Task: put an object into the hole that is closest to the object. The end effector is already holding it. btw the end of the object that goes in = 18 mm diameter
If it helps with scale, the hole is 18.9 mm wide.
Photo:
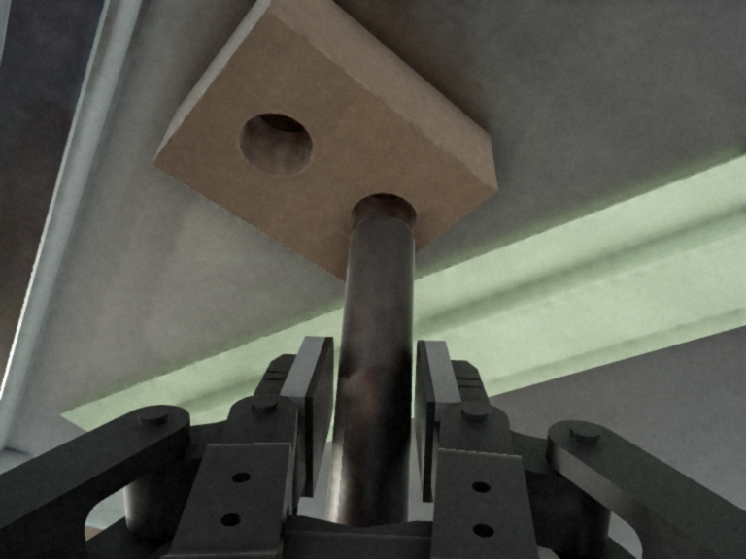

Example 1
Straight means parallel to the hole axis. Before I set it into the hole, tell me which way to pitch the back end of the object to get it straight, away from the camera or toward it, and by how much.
Toward the camera by 16°
